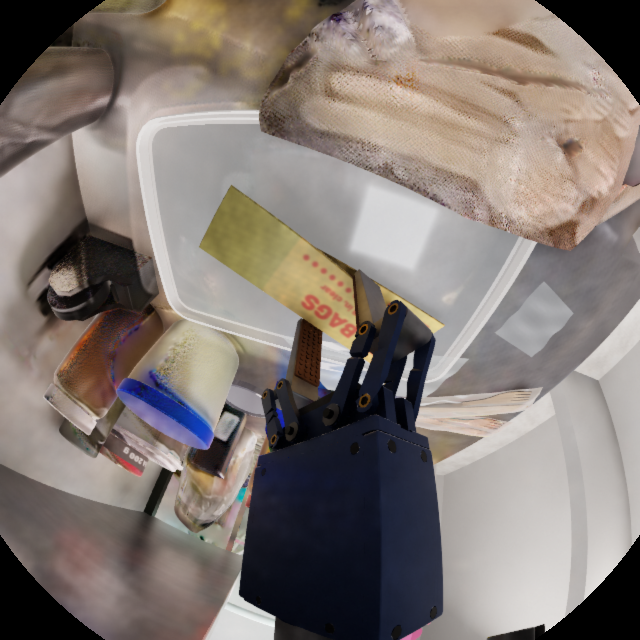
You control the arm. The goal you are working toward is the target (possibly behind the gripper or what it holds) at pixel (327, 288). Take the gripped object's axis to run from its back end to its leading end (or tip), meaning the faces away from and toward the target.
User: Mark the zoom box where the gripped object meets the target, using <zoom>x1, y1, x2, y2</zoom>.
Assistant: <zoom>190, 70, 560, 440</zoom>
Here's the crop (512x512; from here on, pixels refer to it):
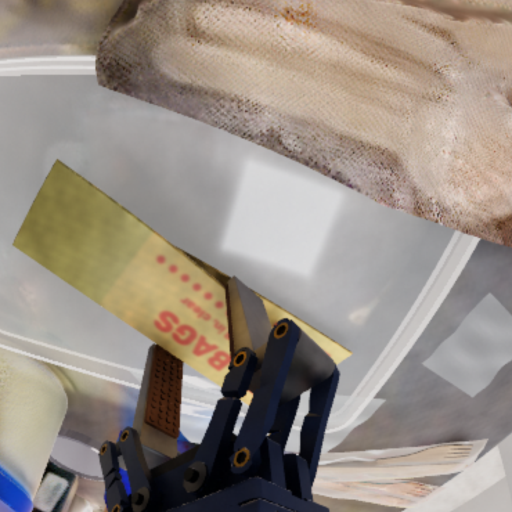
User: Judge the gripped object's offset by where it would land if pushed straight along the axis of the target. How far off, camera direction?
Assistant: 2.6 mm too close to the camera.
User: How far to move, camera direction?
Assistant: 2.6 mm away from the camera.
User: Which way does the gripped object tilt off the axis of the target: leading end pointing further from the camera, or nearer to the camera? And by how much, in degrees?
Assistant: Further, 4 deg
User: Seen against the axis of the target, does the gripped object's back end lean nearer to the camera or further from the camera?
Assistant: Nearer
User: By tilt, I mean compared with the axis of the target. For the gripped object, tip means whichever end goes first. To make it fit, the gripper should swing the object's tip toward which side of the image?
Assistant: Right
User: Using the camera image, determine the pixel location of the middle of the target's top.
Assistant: [189, 302]
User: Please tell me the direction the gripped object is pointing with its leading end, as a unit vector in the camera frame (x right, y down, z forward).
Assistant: [0.06, -0.67, 0.74]
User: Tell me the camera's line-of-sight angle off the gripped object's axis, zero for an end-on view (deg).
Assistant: 38 deg
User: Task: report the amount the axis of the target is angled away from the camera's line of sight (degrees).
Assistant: 38 deg
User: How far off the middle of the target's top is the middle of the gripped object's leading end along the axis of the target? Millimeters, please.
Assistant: 14.1 mm
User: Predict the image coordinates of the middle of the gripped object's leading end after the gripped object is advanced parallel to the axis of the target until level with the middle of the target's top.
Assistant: [191, 298]
